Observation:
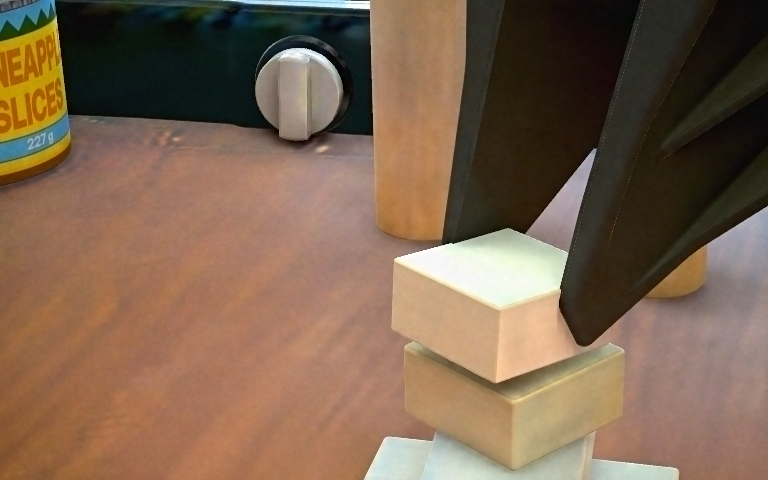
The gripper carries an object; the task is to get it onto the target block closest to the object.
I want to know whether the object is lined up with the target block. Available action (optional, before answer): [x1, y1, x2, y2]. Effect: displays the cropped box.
[240, 20, 700, 480]
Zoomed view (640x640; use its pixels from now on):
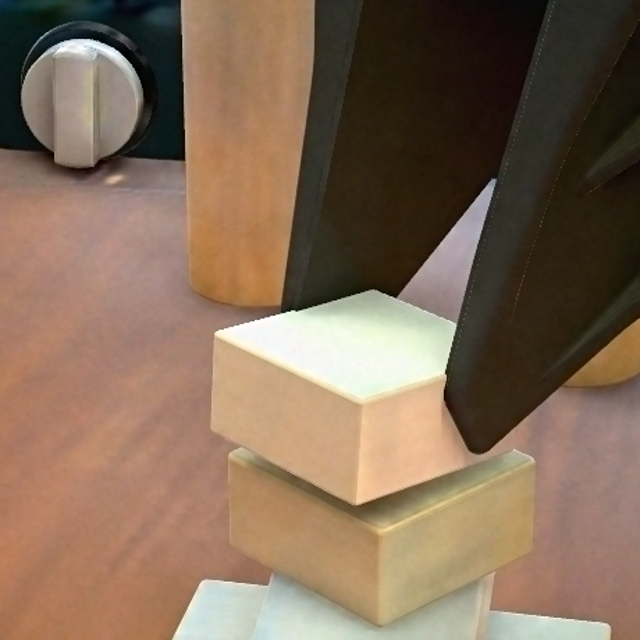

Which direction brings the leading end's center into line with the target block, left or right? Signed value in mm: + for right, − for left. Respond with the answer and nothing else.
3

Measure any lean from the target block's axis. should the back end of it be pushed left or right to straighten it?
left

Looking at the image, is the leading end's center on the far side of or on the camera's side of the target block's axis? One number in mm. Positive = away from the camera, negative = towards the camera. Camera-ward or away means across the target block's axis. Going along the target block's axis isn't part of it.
-3

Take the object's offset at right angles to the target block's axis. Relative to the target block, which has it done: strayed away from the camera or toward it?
toward

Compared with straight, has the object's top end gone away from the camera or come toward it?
Away

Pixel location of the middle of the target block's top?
[381, 454]

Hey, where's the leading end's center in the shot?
[361, 441]

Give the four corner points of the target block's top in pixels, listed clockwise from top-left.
[223, 452], [379, 386], [541, 457], [383, 532]

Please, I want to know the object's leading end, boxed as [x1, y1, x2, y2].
[208, 383, 515, 508]

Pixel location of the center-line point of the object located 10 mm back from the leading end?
[365, 372]

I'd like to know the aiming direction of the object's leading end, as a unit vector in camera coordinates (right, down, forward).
[-0.03, 0.94, 0.35]

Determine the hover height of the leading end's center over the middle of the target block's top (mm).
3

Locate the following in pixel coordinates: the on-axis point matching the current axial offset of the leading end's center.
[381, 432]

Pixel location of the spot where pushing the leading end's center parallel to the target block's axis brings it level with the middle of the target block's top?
[361, 464]
